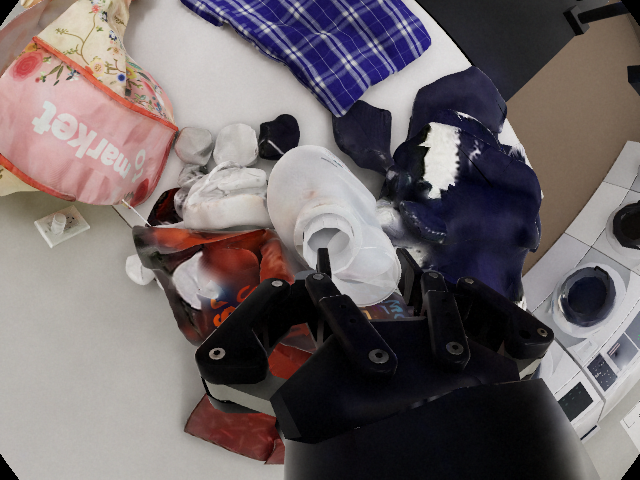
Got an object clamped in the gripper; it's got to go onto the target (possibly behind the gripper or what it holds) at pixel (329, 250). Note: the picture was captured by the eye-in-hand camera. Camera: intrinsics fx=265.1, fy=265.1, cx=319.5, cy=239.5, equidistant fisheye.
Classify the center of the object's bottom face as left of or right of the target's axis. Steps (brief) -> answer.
Leading end at x=359, y=256, target at x=329, y=250
Gap along the axis ≈ 22.0 mm
Pushed straight on, it lands at x=355, y=244
Its miss has a component of 26.2 px right
Scale that way ≈ 1.36 px/mm
Offset = 26.2 / 1.36 = 19.3 mm
Final answer: Right
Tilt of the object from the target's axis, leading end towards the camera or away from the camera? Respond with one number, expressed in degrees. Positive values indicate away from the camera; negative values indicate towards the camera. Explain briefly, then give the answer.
Leading end at x=359, y=256
20 mm back along its center line: x=364, y=273
If it were straight, that would be at x=364, y=270
The difference has a component of 3.0 px away from the camera
At about 1.47 px/mm, that's 3.0 / 1.47 = 2.0 mm
Its back end leans asin(2.0 / 20) = 6° that way, so its leading end points towards the camera
Final answer: -6
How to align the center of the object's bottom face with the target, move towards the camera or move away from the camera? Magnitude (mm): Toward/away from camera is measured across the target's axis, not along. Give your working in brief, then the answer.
Leading end at x=359, y=256, target at x=329, y=250
Gap along the axis ≈ 22.0 mm
Pushed straight on, it lands at x=355, y=244
Its miss has a component of 0.7 px towards the camera
Scale that way ≈ 1.25 px/mm
Offset = 0.7 / 1.25 = 0.6 mm
Final answer: 0.6 mm away
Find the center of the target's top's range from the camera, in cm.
19.6 cm
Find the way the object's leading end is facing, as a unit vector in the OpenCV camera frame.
[-0.02, -0.45, 0.89]
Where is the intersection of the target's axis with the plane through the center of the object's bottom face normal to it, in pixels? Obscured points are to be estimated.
x=331, y=263
